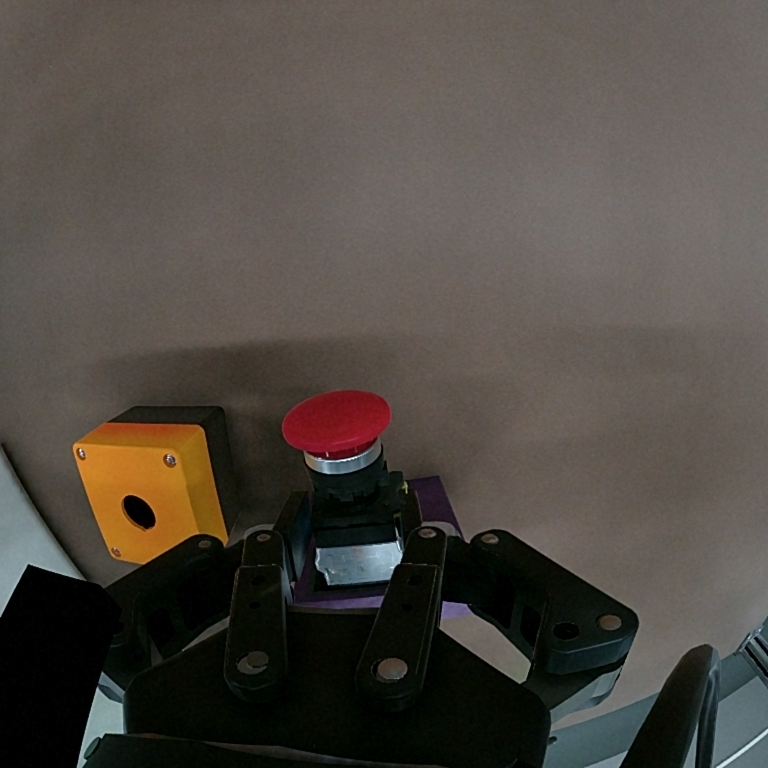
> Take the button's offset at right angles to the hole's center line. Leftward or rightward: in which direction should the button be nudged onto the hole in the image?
Leftward
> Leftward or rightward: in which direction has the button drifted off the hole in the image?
Rightward
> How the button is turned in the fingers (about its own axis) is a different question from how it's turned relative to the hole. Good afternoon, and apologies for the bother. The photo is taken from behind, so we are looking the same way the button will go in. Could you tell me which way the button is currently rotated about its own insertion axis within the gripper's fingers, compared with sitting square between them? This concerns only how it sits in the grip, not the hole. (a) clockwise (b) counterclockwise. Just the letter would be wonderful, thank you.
b
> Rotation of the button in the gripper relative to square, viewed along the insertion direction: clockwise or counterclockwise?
Counterclockwise
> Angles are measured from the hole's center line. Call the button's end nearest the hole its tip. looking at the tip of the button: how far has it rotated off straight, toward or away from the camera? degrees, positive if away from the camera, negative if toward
+6°
